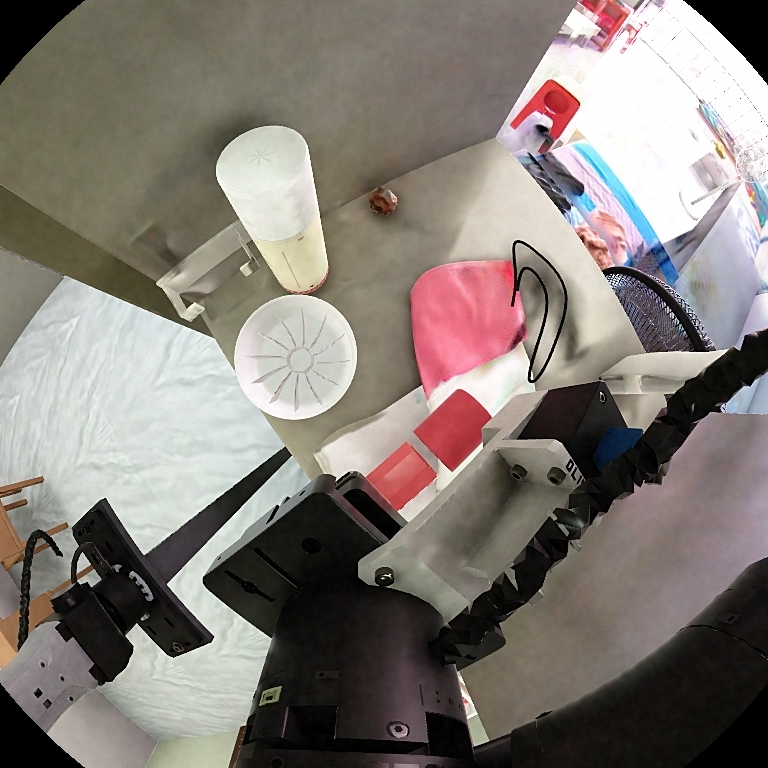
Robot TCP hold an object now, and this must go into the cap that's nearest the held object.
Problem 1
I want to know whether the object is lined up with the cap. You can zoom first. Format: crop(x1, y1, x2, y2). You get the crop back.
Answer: crop(370, 400, 480, 510)
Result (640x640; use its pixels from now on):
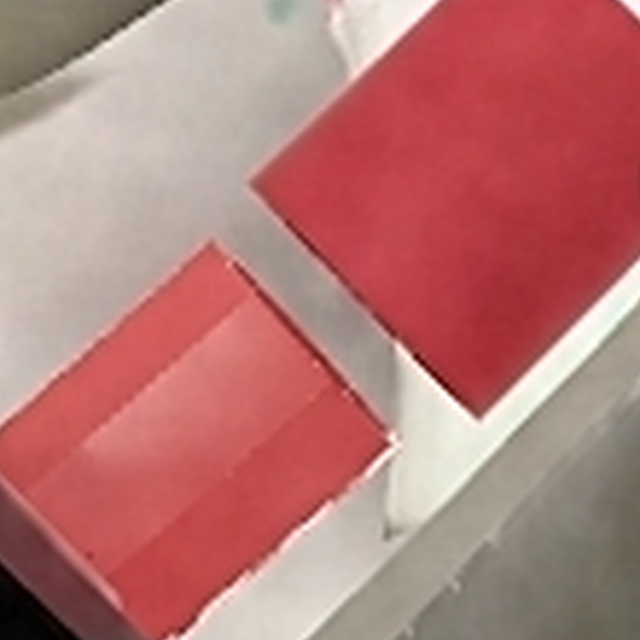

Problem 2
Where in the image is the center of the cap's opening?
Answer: (362, 302)

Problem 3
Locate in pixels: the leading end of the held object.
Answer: (308, 344)

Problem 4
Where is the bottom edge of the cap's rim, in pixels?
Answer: (472, 416)

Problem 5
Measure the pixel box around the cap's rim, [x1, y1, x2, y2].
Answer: [252, 187, 471, 415]

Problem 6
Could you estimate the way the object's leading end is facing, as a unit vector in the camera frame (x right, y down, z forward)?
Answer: [0.74, -0.67, 0.02]

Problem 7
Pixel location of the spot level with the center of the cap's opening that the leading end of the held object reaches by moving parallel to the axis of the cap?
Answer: (358, 297)

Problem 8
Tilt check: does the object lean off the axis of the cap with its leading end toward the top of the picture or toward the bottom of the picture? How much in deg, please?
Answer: 2° down

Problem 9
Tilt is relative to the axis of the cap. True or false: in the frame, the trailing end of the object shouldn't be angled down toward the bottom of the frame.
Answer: False
